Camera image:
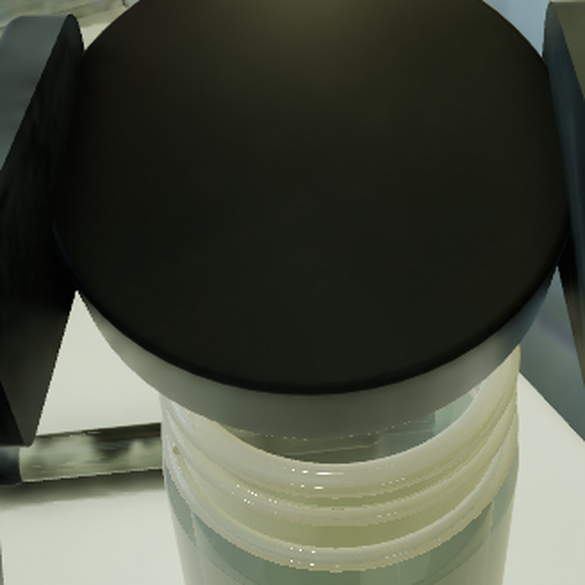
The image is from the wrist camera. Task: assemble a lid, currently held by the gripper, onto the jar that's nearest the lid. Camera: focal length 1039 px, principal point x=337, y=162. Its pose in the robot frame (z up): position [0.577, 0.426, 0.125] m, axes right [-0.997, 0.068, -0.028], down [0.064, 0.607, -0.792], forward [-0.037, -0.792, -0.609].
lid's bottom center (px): x=313, y=206
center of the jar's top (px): x=337, y=331
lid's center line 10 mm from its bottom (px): x=310, y=155
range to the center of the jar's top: 12.7 cm
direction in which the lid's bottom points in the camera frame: [0.01, 0.54, 0.84]
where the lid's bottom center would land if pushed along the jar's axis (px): x=321, y=348
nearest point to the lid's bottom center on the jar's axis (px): x=331, y=190

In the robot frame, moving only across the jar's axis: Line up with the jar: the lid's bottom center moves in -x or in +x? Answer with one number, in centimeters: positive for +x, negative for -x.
-0.2

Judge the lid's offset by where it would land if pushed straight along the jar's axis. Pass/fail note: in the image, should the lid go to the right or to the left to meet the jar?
To the right

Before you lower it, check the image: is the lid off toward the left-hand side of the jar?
Yes

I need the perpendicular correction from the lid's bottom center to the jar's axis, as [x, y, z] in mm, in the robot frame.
[-2.1, -2.5, 0.0]

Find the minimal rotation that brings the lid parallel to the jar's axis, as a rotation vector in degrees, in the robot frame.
[20, -1, 0]

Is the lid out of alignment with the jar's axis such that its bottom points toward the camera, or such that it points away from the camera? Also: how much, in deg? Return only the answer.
away, 20°

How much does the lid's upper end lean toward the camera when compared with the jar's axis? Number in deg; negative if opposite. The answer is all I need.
20

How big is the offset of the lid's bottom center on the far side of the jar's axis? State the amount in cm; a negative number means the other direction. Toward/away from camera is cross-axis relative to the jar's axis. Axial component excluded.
-0.3

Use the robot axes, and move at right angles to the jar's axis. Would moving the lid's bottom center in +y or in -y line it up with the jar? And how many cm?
-y, 0.3 cm
